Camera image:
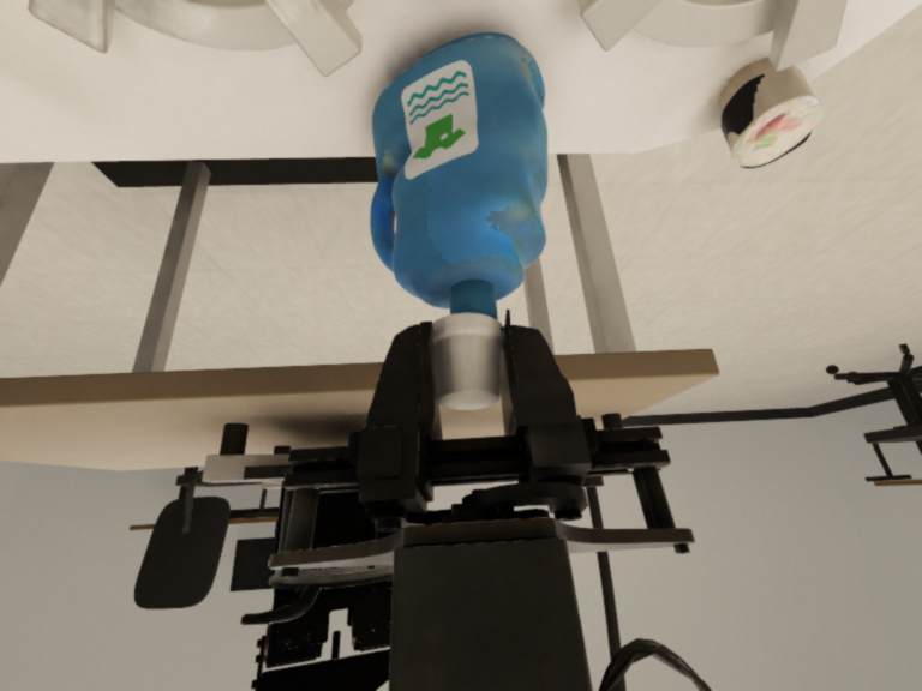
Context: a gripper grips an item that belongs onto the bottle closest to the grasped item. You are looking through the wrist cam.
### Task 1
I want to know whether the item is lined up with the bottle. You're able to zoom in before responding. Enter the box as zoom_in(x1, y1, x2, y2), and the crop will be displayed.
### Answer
zoom_in(390, 280, 540, 430)
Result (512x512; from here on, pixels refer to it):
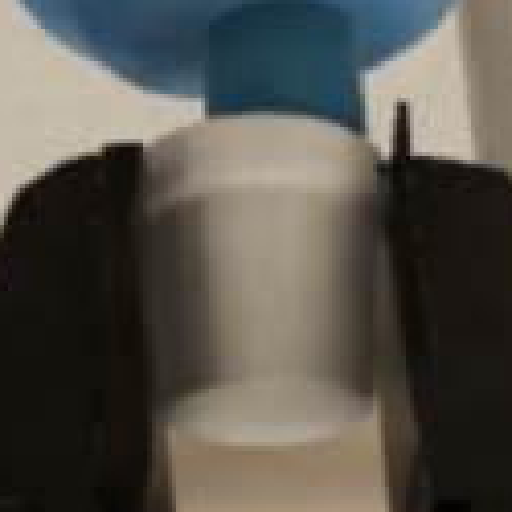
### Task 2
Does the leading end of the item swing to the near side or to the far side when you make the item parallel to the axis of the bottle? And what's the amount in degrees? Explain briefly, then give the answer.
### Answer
If it were straight, the item would be seen about 66° from end-on
It's seen about 62° from end-on
Its back end leans 66 - 62 = 4° to the near side, so its leading end points to the far side
Answer: 4° to the near side
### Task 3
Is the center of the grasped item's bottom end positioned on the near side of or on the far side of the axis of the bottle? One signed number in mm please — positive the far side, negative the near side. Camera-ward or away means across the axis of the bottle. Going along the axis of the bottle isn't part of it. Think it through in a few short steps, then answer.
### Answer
Leading end at (257, 177), bottle at (287, 151)
Gap along the axis ≈ 1.7 mm
Pushed straight on, it lands at (255, 160)
Its miss has a component of 6.6 px to the far side
Scale that way ≈ 4.31 px/mm
Offset = 6.6 / 4.31 = 1.5 mm
Answer: 1.5
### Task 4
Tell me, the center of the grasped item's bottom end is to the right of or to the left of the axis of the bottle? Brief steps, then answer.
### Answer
Leading end at (257, 177), bottle at (287, 151)
Gap along the axis ≈ 1.7 mm
Pushed straight on, it lands at (255, 160)
Its miss has a component of 32.4 px left
Scale that way ≈ 10.42 px/mm
Offset = 32.4 / 10.42 = 3.1 mm
Answer: left
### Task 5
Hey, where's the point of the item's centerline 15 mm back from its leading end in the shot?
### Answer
(263, 322)
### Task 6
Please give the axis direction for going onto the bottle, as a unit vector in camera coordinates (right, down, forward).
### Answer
[-0.06, -0.93, 0.37]
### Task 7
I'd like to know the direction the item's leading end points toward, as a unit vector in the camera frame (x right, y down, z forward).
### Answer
[-0.04, -0.90, 0.44]
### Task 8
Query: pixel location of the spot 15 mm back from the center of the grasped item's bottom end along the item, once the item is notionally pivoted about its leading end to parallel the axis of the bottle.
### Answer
(266, 326)
